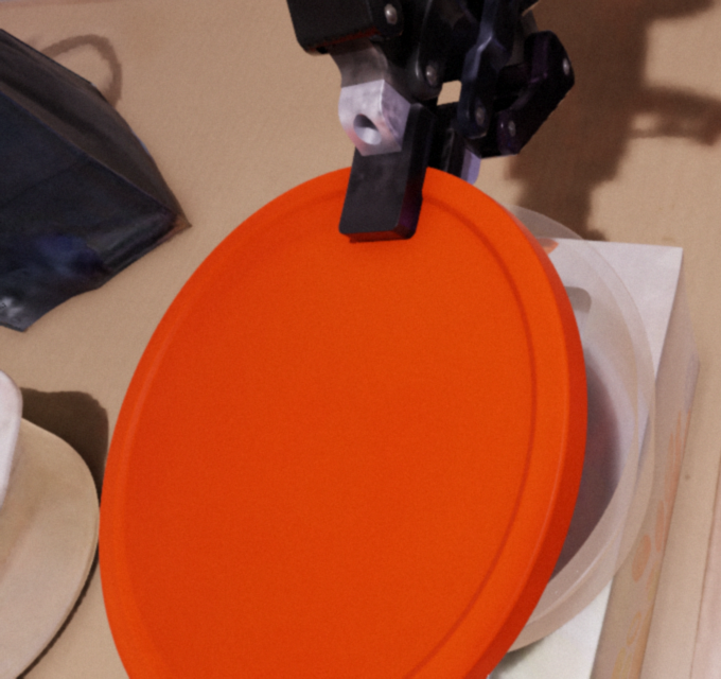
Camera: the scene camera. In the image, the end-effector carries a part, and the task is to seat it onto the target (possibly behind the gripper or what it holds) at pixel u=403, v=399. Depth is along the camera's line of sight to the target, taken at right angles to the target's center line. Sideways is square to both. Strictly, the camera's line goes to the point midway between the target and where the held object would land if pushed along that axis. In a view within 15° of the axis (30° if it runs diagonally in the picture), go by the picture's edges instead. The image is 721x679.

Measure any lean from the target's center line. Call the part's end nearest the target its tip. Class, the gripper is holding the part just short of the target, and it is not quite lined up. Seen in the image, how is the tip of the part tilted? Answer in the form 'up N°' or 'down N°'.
up 13.0°

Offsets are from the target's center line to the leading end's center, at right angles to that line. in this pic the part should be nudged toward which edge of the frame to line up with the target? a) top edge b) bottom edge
a

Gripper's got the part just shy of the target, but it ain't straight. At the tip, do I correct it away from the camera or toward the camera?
Away

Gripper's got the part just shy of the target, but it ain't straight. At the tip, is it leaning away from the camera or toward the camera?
Toward

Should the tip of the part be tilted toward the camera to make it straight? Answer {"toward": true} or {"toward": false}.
{"toward": false}
